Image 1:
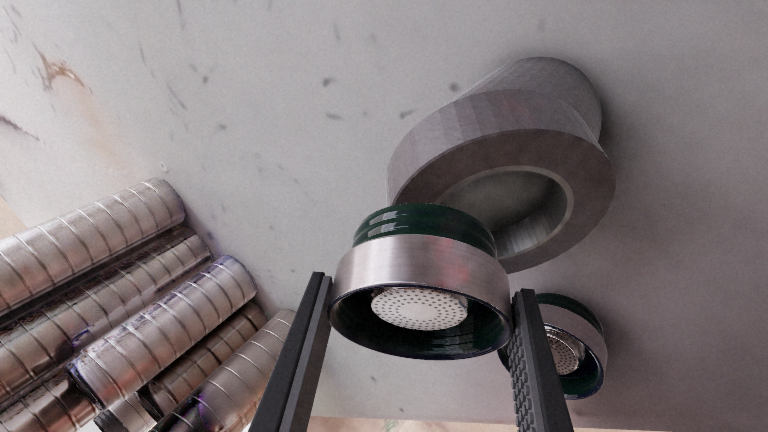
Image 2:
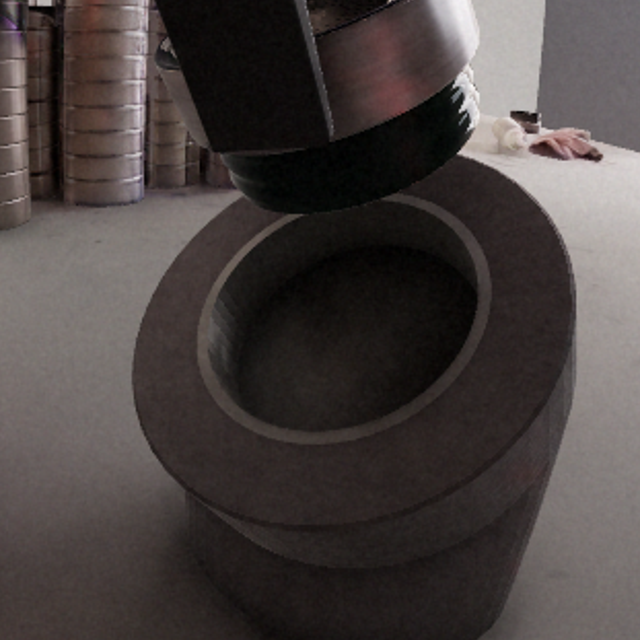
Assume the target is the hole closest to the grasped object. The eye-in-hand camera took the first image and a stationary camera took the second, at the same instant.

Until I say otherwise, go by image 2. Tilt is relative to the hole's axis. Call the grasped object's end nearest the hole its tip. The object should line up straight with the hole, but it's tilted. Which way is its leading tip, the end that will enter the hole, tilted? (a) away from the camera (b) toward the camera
b
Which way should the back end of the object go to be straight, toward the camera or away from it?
Toward the camera, by 10°.
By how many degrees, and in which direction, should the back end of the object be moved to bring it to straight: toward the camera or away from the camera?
10°, toward the camera
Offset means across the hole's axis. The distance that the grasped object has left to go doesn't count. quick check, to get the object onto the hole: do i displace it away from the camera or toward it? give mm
toward the camera, 32 mm
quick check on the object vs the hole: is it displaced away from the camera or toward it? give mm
away from the camera, 32 mm
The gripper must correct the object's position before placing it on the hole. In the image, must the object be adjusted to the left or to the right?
To the left
